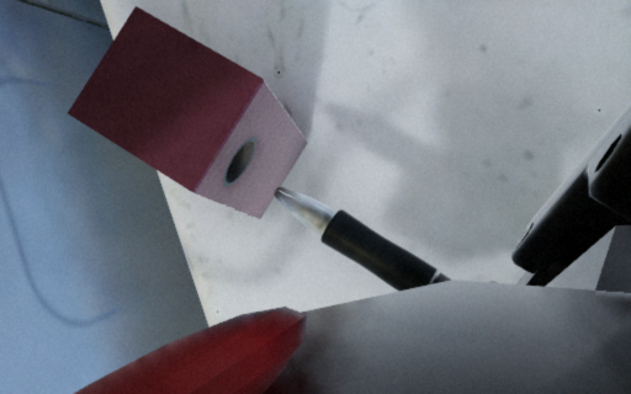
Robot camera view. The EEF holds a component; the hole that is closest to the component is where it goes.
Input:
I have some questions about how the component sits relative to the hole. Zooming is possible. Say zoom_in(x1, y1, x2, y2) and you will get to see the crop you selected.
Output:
zoom_in(150, 80, 400, 330)
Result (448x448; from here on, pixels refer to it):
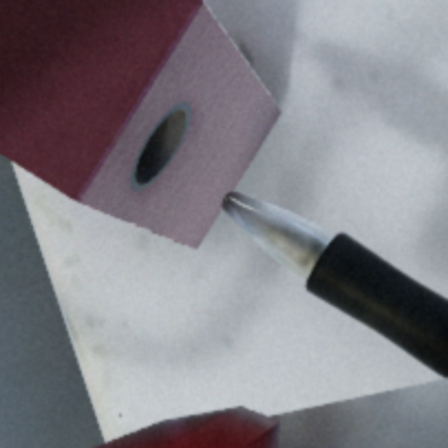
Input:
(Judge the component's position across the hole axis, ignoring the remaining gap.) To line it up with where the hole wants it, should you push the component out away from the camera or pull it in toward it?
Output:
Pull in
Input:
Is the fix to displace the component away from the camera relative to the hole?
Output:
No
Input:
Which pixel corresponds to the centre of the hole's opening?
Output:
(161,147)
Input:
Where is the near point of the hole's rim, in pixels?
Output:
(149,139)
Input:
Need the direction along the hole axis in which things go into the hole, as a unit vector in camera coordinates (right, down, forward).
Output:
[-0.84, -0.51, 0.19]
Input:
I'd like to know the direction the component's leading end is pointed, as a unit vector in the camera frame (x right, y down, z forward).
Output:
[-0.84, -0.52, 0.18]
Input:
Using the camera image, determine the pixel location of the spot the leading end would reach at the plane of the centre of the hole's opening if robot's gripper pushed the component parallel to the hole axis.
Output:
(169,163)
